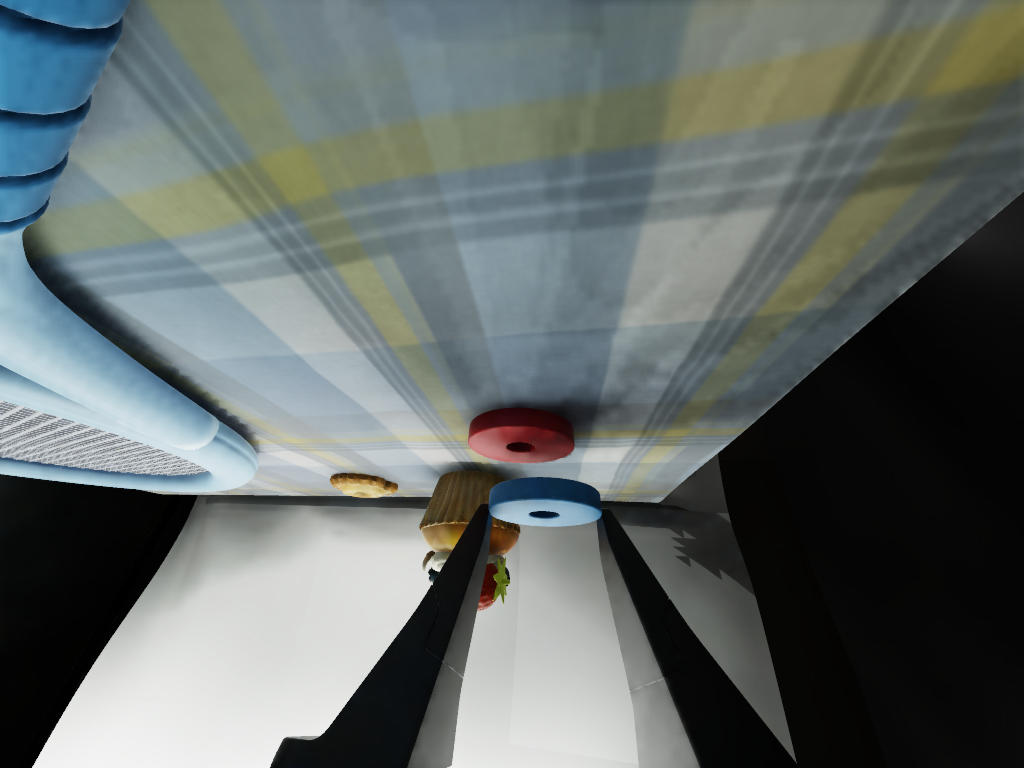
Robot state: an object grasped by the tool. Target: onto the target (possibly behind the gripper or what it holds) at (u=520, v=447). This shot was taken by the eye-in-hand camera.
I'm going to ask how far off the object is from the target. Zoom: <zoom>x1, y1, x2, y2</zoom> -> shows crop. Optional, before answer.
<zoom>390, 330, 620, 560</zoom>
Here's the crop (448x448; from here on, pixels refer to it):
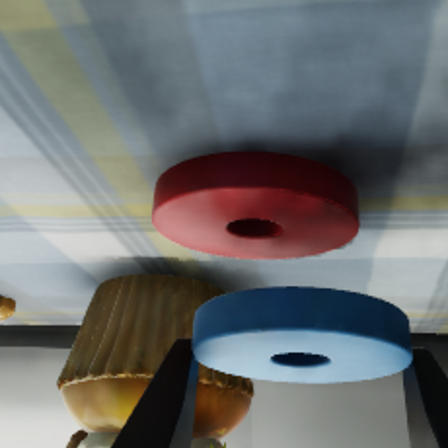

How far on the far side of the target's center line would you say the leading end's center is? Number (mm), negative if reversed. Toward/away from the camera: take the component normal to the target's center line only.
7.7

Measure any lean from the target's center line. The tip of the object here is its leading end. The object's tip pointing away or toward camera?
away

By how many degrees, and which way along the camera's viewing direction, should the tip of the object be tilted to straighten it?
4° toward the camera

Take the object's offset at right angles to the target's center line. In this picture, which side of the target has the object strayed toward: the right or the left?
It has strayed toward the right.

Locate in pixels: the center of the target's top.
[254, 229]

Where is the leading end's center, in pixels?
[300, 320]

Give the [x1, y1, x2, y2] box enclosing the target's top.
[150, 188, 360, 260]

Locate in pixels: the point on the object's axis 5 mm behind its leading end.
[300, 345]

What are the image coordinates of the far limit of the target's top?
[257, 260]

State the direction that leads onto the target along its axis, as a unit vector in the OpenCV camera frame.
[0.05, -0.86, 0.51]

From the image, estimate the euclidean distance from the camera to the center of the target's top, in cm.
13.3 cm

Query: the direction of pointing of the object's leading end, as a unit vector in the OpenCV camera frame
[0.05, -0.82, 0.57]

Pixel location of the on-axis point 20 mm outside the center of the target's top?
[251, 327]

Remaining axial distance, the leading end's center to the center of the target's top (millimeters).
16.7 mm

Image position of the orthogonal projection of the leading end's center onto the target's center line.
[251, 310]

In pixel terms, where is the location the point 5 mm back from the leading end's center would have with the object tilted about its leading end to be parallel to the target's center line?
[300, 346]

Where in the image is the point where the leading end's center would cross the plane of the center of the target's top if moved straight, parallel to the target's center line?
[299, 242]
